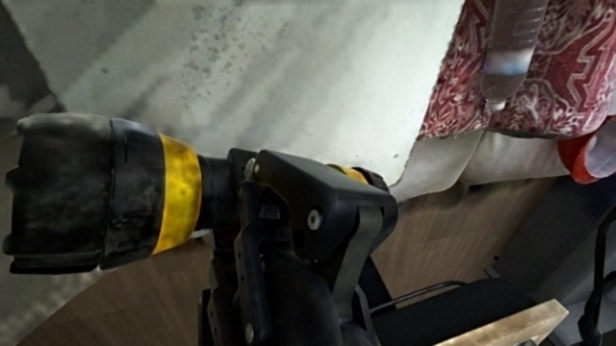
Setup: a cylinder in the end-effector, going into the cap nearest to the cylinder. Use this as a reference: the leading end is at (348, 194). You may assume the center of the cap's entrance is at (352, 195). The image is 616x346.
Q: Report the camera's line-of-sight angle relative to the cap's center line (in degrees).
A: 41.9

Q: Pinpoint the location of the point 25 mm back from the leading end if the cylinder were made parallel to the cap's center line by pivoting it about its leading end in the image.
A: (327, 191)

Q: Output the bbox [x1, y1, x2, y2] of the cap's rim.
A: [334, 169, 373, 221]

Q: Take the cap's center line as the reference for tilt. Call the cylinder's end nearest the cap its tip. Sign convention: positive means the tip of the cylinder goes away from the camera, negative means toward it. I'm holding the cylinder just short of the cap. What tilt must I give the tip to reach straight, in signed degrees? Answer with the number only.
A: -2.7

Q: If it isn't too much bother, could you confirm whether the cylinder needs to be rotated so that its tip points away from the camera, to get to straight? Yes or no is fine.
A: No

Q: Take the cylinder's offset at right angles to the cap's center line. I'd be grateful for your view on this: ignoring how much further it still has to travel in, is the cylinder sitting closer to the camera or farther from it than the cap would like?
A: closer

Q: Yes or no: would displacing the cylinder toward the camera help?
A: No

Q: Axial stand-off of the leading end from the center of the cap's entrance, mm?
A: 8.1 mm

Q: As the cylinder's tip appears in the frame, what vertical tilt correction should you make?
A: Tip tilted down

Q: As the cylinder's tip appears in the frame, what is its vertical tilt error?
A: Tip tilted up

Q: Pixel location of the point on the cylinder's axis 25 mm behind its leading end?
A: (328, 194)
